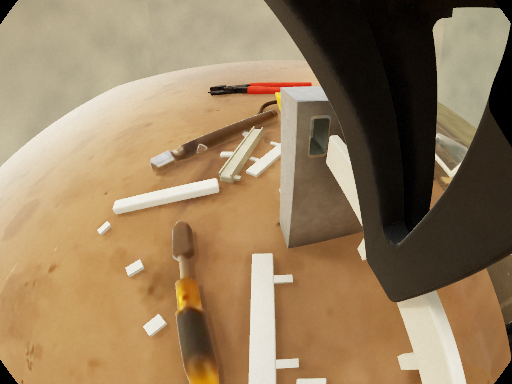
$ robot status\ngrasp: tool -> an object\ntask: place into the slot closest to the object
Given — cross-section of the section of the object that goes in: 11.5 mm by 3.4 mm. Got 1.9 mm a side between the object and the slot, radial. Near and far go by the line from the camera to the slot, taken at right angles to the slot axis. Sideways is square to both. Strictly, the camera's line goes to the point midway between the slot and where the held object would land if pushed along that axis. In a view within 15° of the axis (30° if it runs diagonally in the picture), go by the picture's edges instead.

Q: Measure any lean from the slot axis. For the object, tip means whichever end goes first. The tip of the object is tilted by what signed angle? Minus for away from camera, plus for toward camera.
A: +3°
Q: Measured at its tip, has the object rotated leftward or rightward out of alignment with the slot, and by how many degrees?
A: Rightward, 4°
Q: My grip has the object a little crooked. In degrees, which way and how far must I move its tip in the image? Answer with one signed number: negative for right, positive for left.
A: 4°
